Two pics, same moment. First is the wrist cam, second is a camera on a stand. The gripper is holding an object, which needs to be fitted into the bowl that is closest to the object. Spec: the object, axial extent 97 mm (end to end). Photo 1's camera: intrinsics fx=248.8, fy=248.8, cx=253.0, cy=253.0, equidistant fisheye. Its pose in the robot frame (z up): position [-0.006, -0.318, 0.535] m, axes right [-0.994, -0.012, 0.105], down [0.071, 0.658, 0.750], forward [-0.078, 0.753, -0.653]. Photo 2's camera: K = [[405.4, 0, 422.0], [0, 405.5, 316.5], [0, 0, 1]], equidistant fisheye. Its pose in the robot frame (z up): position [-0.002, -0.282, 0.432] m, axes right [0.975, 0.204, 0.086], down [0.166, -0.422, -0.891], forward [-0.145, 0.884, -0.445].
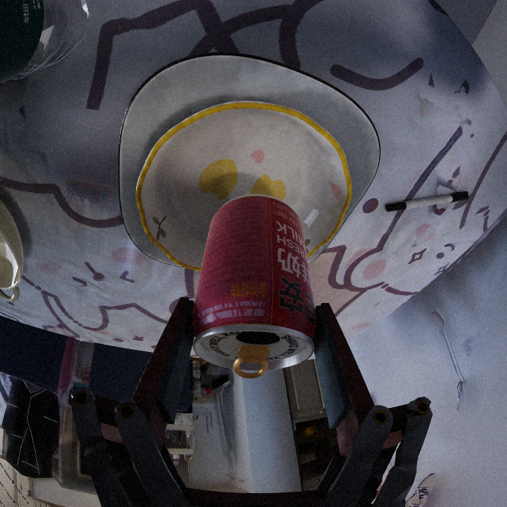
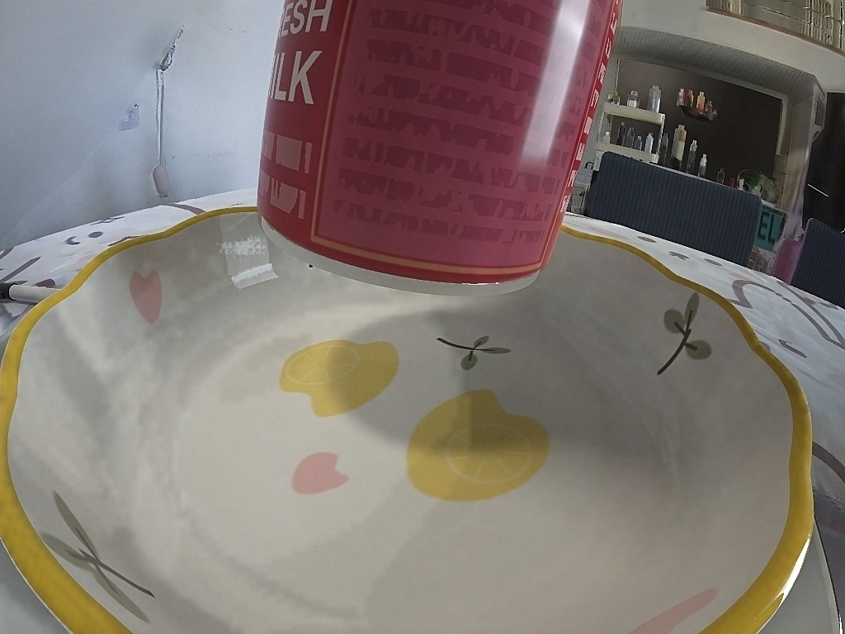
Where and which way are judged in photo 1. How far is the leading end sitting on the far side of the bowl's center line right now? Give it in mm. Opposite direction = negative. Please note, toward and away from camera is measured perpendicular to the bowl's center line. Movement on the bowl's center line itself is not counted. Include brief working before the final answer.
Photo 1: leading end at (256, 230), bowl at (247, 211)
Photo 2: leading end at (403, 228), bowl at (413, 272)
Let g be the gap along the axis, d the offset away from photo 1's camera, and s the offset to the right in photo 1
s ≈ 4.2 mm
In photo 1 it looks 14.0 mm out along the axis: 0.64 g + 0.77 d - 0.01 s = 14.0
In photo 2 it looks 9.5 mm out along the axis: 0.94 g + 0.35 d + 0.03 s = 9.5
Solving: g = 4.6 mm, d = 14.4 mm
So: 14.4
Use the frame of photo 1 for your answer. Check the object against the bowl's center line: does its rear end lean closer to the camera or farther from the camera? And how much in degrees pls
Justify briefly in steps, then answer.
If it were straight, the object would be seen about 44° from end-on
It's seen about 42° from end-on
Its rear end leans 44 - 42 = 2° closer to the camera, so its leading end points farther from the camera
So: closer, 2°
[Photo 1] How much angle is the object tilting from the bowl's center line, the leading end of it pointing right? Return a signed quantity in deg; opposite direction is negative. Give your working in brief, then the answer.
Leading end at (256, 230)
50 mm back along its center line: (254, 289)
If it were straight, that would be at (265, 290)
The difference has a component of 10.6 px left
At about 1.75 px/mm, that's 10.6 / 1.75 = 6.1 mm
Its rear end leans asin(6.1 / 50) = 7° that way, so its leading end points right
So: 7
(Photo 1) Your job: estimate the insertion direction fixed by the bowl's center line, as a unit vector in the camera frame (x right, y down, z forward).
[-0.10, -0.75, 0.65]
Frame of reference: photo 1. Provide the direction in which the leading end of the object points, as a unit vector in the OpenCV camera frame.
[0.02, -0.73, 0.68]
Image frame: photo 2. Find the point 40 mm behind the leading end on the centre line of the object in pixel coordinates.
(441, 49)
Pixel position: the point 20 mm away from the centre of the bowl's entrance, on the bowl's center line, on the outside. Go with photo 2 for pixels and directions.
(422, 168)
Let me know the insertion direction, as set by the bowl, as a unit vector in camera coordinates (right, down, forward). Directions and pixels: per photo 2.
[-0.09, 0.89, 0.45]
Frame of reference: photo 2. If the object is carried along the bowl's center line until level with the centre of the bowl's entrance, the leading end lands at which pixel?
(402, 249)
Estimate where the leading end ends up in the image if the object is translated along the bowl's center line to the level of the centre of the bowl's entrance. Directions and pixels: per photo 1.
(255, 226)
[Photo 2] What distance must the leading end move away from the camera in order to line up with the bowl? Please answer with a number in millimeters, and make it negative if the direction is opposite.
-14.6
